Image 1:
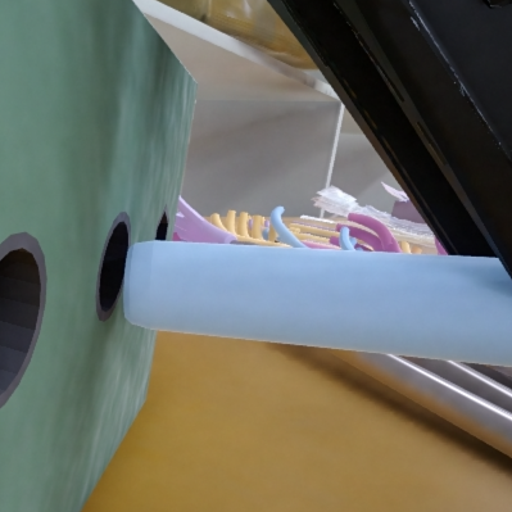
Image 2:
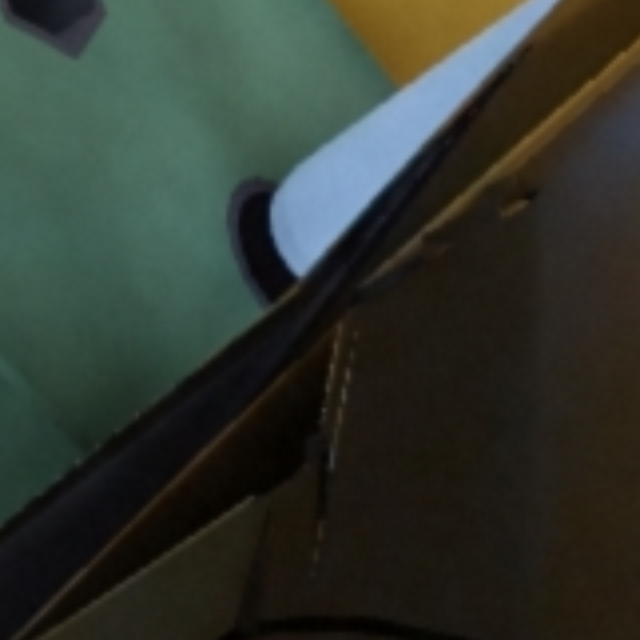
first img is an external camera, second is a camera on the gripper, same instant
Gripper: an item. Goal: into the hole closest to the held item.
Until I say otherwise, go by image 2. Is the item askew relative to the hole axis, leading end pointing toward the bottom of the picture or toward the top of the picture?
down
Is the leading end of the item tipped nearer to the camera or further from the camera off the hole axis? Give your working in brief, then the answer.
Leading end at (314, 241)
10 mm back along its center line: (383, 195)
If it were straight, that would be at (395, 197)
The difference has a component of 8.0 px nearer to the camera
At about 4.93 px/mm, that's 8.0 / 4.93 = 1.6 mm
Its rear end leans asin(1.6 / 10) = 9° that way, so its leading end points further from the camera
=> further
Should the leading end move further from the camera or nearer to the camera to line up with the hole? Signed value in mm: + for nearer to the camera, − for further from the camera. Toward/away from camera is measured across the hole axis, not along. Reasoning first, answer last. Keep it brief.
Image 2: leading end at (314, 241), hole at (288, 259)
Image 1: leading end at (127, 282), hole at (114, 266)
Let g be the gap along the axis, d the offset away from image 2's camera, and s the offset downward in image 2
s ≈ -0.4 mm
In image 2 it looks 3.0 mm out along the axis: 0.85 g + 0.53 d = 3.0
In image 1 it looks 1.9 mm across the axis (down is positive): 0.96 d - 0.26 s = 1.9
Solving: g = 2.4 mm, d = 1.9 mm
=> 1.9
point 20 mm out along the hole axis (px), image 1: (259, 296)
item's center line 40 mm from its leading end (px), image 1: (453, 307)
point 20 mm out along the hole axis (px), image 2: (455, 170)
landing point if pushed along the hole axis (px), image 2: (296, 251)
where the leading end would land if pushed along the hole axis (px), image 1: (111, 279)
